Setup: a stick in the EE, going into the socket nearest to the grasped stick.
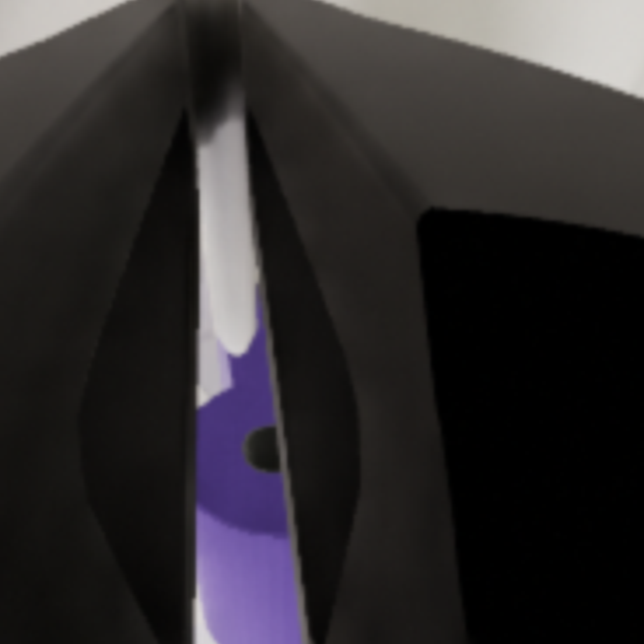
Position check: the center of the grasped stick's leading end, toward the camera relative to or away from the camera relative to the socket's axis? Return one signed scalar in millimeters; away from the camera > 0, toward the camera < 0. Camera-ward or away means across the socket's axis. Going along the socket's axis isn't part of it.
+1.0
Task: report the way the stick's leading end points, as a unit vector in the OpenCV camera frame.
[0.06, 0.72, 0.69]
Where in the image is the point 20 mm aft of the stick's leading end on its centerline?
(228, 231)
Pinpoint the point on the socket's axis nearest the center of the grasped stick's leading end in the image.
(279, 351)
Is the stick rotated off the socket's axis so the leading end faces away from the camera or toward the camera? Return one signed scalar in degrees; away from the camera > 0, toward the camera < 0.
+5
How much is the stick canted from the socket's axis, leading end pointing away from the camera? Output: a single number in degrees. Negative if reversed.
+5
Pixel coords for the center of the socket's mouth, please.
(281, 447)
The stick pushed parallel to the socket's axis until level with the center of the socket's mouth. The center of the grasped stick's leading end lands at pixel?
(244, 444)
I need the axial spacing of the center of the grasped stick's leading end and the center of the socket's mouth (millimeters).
19.7
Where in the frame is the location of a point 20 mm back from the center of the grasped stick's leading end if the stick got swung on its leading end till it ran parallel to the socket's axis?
(228, 224)
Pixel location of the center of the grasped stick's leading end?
(237, 348)
